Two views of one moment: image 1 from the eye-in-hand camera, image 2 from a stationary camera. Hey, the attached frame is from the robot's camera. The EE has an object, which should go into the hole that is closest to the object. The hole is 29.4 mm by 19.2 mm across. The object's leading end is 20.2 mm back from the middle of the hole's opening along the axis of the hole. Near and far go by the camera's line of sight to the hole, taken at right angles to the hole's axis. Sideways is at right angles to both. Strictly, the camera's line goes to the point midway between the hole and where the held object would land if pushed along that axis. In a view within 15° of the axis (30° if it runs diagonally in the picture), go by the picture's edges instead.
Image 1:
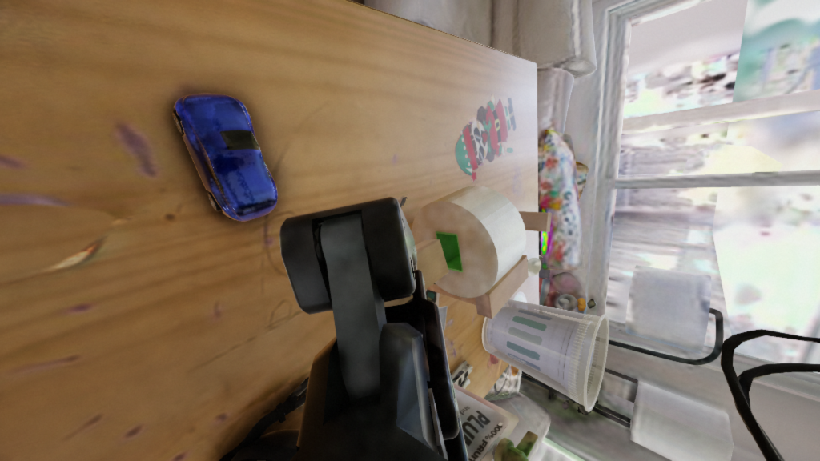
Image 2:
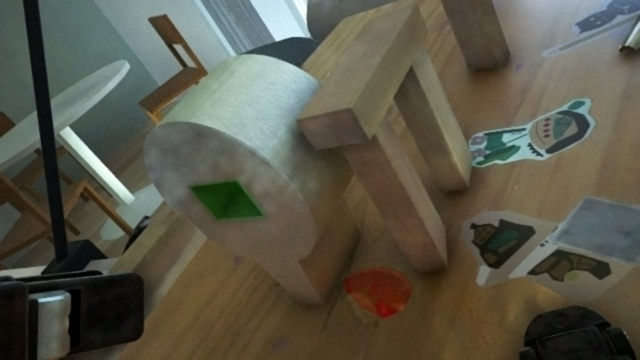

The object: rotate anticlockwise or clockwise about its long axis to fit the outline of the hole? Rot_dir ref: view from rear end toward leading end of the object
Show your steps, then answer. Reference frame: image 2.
Across its leading end, its midline runs from (166, 216) to (192, 241)
Matched to the hole, that would run from (167, 215) to (190, 241)
So it's rolled about 8° anticlockwise
=> clockwise
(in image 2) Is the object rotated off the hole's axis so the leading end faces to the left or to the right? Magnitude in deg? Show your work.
Leading end at (179, 228)
50 mm back along its center line: (89, 340)
If it were straight, that would be at (90, 340)
The difference has a component of 0.5 px to the left
At about 3.08 px/mm, that's 0.5 / 3.08 = 0.2 mm
Its rear end leans asin(0.2 / 50) = 0° that way
=> 0°
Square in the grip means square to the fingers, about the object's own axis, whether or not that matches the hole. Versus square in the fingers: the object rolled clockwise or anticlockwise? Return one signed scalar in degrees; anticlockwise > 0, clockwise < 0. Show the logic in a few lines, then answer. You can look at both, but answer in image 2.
Across its leading end, its midline runs from (166, 216) to (192, 241)
Square in the fingers, that would run from (167, 215) to (190, 241)
So it's rolled about 8° anticlockwise
=> 8
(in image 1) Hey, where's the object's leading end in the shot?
(437, 255)
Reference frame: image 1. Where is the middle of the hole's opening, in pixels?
(449, 251)
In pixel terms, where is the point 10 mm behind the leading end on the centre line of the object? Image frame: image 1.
(428, 261)
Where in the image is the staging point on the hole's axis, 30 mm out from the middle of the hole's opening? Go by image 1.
(424, 268)
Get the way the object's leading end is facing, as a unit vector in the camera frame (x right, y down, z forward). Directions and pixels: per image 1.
[0.68, -0.35, 0.64]
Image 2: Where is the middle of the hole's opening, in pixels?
(226, 201)
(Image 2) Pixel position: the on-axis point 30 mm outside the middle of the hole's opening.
(183, 257)
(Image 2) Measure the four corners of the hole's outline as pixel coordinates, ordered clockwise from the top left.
(190, 187), (236, 181), (263, 215), (217, 219)
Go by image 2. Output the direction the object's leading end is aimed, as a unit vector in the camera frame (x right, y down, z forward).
[0.42, -0.68, 0.60]
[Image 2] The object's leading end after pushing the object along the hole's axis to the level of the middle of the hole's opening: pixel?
(208, 193)
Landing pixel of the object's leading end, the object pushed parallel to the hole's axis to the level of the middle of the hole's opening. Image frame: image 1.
(453, 244)
